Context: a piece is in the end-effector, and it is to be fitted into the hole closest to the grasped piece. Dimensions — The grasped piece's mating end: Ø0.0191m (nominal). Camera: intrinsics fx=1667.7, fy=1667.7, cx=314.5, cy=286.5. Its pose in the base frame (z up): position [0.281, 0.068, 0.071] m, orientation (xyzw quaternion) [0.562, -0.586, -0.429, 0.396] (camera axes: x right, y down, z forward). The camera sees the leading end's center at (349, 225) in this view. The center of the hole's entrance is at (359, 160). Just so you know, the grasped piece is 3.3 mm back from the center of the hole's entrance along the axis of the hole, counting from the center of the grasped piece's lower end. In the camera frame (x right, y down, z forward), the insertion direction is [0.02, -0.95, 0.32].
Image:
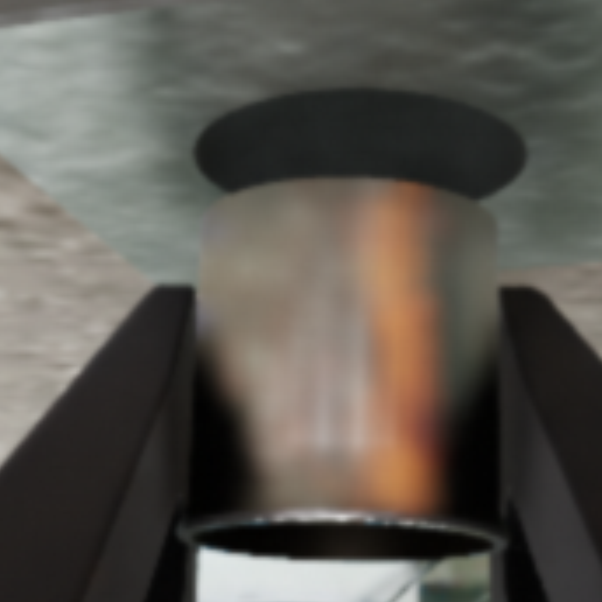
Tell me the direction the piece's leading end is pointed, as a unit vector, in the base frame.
[0.05, -0.01, -1.00]

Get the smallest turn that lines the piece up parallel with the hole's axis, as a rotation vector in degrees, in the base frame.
[1, 3, 0]

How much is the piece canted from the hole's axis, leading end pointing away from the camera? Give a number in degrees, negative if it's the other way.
-3

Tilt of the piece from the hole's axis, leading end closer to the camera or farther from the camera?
Closer

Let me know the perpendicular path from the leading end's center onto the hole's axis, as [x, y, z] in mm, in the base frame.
[3.0, -0.7, 0.0]

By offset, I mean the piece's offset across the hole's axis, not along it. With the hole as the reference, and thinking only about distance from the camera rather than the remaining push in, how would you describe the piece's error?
Further from the camera than the target

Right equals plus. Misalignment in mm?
-1 mm

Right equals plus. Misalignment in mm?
-1 mm

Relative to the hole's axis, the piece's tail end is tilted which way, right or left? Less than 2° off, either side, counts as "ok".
ok

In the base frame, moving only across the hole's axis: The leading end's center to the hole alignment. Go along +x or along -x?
+x
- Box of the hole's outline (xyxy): [194, 88, 527, 219]
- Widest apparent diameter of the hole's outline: 333 px
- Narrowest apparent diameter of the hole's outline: 131 px
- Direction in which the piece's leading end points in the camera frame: [0.03, -0.96, 0.27]
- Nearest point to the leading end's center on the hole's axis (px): (359, 208)
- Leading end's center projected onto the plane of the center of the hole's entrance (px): (350, 178)
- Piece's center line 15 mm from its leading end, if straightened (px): (346, 453)
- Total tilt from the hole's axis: 3°
